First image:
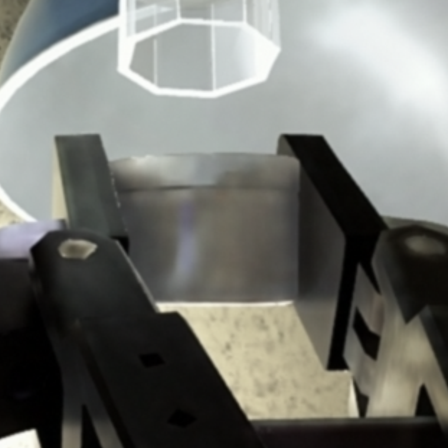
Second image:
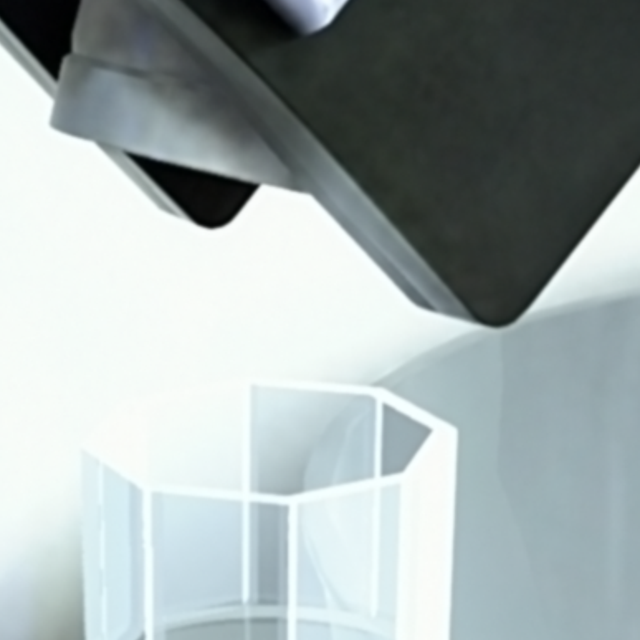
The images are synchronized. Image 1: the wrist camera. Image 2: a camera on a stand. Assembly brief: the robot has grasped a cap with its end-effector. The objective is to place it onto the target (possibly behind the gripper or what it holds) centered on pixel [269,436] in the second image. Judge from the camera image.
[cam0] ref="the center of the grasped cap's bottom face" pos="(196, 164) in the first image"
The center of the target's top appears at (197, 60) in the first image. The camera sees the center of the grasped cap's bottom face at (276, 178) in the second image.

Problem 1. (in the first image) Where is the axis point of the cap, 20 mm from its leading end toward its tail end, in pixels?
(199, 293)

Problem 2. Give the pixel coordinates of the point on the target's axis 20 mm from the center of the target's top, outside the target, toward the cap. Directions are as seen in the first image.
(198, 174)

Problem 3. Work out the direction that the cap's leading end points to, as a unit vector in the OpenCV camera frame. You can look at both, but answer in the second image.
[-0.21, 0.93, 0.29]

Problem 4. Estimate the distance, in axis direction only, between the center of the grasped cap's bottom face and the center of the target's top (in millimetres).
18.2 mm

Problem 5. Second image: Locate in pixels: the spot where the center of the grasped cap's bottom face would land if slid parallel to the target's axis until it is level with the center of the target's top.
(273, 437)

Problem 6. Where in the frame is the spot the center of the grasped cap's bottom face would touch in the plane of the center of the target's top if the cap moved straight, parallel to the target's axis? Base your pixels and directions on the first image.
(195, 60)

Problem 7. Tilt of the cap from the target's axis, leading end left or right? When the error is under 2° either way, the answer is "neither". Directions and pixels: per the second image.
left

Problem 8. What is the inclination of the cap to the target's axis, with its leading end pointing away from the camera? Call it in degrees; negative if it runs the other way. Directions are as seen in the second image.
-11

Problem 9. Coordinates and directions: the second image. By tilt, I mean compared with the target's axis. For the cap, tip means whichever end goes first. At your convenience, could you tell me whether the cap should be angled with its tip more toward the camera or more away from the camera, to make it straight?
Away

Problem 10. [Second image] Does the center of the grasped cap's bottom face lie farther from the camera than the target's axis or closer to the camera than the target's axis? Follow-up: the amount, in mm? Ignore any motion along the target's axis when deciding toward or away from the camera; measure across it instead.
closer, 0.2 mm

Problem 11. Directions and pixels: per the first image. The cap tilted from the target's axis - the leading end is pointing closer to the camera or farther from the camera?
closer
